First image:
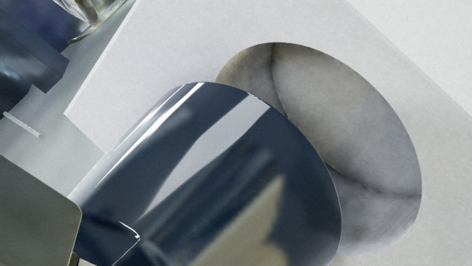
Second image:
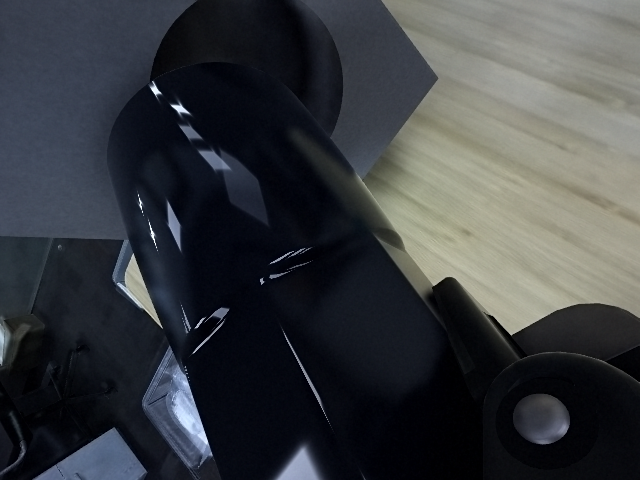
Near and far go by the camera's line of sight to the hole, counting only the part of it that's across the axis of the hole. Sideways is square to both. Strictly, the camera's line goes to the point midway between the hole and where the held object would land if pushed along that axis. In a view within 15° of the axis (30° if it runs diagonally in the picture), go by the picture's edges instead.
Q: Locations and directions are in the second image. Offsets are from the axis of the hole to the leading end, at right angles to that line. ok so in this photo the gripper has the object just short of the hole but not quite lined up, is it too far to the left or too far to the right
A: too far to the left
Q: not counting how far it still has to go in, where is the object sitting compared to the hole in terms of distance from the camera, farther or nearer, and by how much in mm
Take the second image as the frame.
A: farther, 4.2 mm
